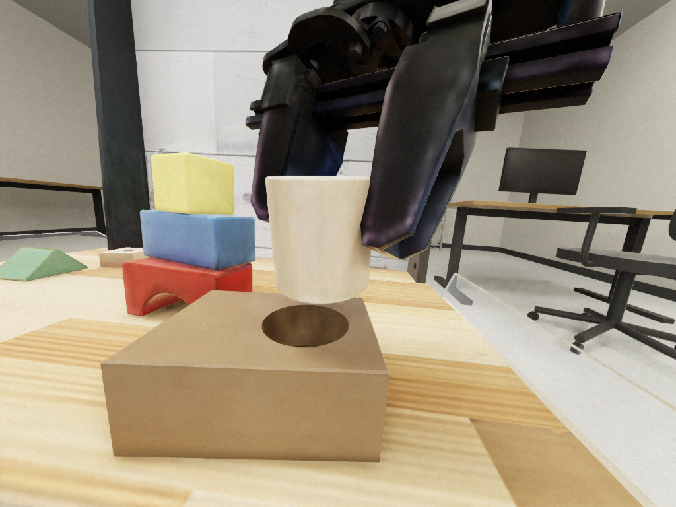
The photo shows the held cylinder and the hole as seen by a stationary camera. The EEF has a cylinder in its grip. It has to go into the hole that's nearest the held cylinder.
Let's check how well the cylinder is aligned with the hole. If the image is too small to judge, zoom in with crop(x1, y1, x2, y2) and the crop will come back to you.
crop(200, 170, 480, 450)
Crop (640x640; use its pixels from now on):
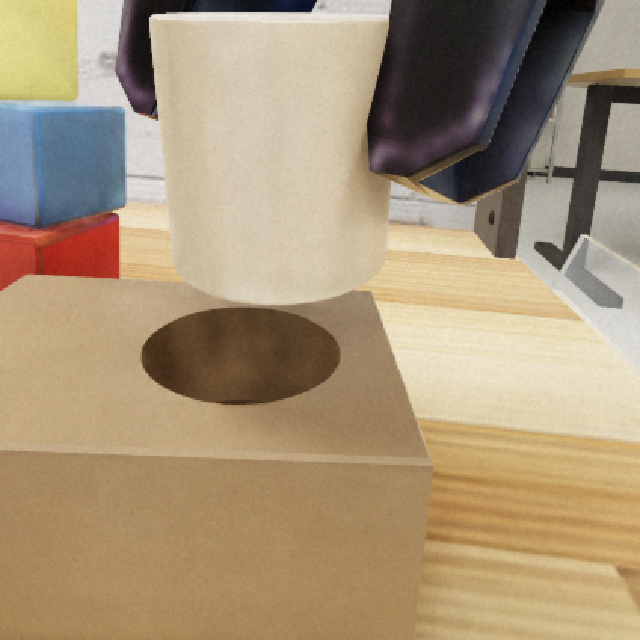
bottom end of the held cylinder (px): (280, 249)
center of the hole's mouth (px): (243, 346)
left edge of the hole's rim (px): (143, 345)
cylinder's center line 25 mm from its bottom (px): (277, 58)
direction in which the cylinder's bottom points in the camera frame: [-0.01, 0.94, 0.34]
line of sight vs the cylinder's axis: 64°
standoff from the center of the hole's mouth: 16.7 mm
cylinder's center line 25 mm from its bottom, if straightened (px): (290, 58)
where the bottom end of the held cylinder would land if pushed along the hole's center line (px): (274, 364)
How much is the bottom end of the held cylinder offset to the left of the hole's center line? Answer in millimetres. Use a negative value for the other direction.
-4.6
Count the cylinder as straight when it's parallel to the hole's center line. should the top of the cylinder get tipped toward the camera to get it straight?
no
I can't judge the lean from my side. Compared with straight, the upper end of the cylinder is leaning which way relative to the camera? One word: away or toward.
toward
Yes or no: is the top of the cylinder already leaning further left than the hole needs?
yes
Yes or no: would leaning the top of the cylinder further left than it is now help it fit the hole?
no
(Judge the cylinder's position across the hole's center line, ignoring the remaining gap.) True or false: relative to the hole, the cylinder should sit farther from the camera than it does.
True
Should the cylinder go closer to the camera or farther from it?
Farther
